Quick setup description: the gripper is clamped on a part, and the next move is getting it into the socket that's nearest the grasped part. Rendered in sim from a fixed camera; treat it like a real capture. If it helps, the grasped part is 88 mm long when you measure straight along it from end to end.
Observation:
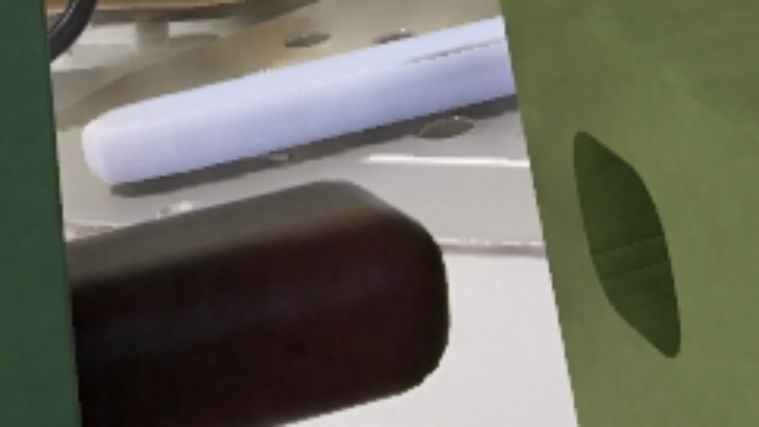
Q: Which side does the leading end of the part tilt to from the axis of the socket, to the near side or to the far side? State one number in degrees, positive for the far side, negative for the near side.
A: 9.3

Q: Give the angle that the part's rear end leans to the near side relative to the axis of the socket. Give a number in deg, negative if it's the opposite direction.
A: 9.3

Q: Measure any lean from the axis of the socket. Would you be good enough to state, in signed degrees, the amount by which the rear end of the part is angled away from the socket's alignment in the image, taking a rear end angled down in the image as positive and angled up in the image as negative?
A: -2.6°

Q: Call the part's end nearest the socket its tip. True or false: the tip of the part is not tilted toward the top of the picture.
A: True

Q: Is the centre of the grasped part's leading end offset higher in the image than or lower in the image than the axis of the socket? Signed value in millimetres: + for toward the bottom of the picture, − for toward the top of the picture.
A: -2.0

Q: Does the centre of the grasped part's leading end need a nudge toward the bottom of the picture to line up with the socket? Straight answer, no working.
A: Yes
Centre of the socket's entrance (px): [625, 243]
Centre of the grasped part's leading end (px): [419, 270]
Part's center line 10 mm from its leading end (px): [253, 312]
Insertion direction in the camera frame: [0.93, -0.30, 0.20]
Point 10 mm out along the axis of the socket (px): [460, 294]
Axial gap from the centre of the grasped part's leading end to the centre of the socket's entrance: 11.7 mm
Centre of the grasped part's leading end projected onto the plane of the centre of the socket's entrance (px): [611, 211]
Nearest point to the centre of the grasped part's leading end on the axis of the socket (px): [431, 303]
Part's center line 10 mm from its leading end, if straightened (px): [249, 323]
